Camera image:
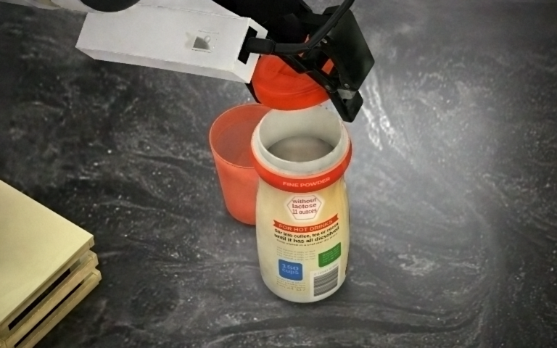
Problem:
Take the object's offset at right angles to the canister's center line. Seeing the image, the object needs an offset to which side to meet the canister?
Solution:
The left

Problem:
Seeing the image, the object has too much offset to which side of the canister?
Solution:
The right

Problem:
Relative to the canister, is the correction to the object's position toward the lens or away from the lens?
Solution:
Toward the lens

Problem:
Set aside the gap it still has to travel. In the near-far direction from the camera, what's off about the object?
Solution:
It's too far from the camera.

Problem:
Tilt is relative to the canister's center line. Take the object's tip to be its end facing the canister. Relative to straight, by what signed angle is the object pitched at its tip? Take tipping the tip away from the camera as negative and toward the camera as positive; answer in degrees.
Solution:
+9°

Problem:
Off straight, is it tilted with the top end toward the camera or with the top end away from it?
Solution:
Top away

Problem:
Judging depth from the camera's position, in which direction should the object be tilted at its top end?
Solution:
Toward the camera's position

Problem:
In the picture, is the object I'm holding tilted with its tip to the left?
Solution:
No
